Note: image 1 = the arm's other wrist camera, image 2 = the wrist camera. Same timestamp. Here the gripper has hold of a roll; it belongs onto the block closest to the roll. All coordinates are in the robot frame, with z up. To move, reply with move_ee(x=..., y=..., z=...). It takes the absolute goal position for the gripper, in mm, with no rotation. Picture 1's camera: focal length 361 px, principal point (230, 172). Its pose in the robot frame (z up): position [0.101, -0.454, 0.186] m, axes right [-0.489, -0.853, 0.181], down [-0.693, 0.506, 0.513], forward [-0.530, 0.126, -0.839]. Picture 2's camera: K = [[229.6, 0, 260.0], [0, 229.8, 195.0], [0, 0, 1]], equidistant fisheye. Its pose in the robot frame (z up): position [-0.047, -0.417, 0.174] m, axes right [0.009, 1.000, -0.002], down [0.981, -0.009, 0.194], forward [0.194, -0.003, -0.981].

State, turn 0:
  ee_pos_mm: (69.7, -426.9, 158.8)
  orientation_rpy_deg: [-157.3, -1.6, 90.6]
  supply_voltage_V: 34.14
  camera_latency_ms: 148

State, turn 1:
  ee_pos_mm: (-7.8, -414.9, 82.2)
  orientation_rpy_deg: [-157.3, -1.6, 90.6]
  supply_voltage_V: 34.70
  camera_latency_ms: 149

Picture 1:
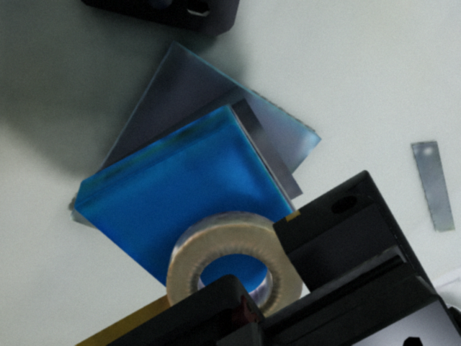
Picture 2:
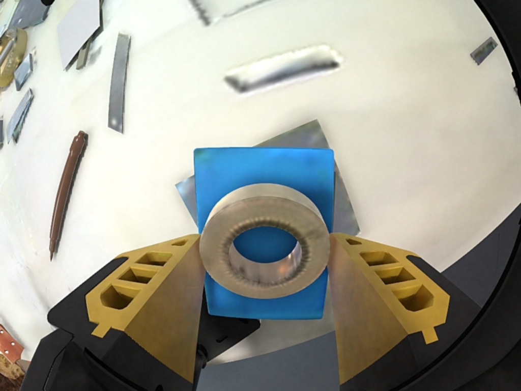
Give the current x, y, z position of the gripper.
(-7.8, -414.9, 82.2)
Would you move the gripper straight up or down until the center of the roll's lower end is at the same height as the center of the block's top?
move_ee(x=-7.8, y=-414.9, z=73.9)
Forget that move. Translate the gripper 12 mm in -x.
move_ee(x=-19.8, y=-414.9, z=82.2)
